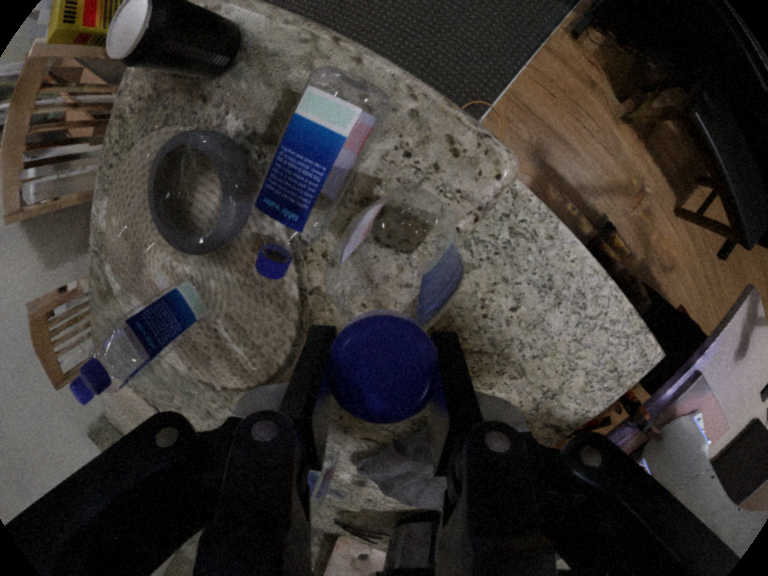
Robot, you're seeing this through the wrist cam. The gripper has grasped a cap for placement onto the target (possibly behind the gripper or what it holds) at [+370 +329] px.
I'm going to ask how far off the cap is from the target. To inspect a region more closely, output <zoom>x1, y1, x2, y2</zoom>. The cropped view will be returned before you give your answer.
<zoom>270, 250, 500, 480</zoom>
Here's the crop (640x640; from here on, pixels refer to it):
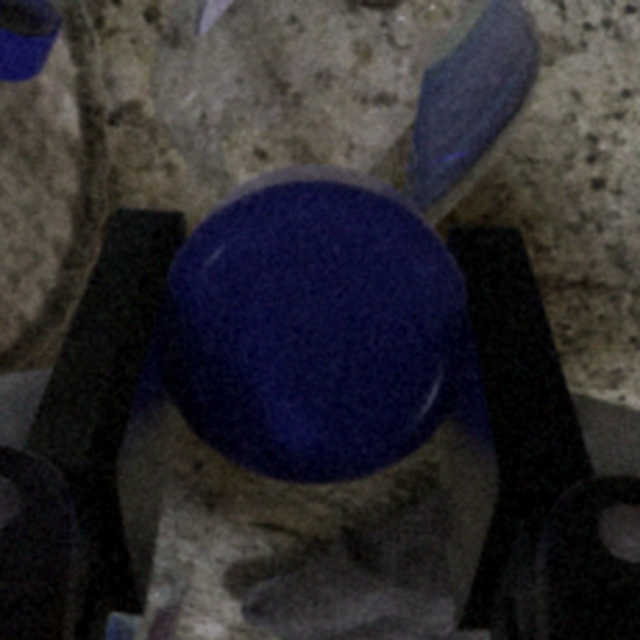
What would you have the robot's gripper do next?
Tilt the cap's back end 2.0 deg to the left and 25.7 deg away from the viewer, pivoting on its leading end. Move the cap 0.0072 m to the left and 0.0010 m toward the viewer. Then slide it straight on.
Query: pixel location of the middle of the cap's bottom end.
(315, 300)
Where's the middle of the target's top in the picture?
(279, 219)
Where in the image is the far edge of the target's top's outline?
(254, 295)
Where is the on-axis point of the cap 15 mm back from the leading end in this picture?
(314, 336)
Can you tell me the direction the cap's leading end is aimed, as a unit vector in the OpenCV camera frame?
[0.00, -0.01, 1.00]
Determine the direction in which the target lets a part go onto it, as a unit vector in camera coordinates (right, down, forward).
[0.18, -0.41, 0.90]
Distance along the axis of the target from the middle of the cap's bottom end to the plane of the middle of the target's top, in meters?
0.0115 m
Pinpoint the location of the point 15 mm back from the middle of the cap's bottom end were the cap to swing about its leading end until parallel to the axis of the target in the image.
(288, 389)
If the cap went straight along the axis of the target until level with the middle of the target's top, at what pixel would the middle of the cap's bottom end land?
(331, 245)
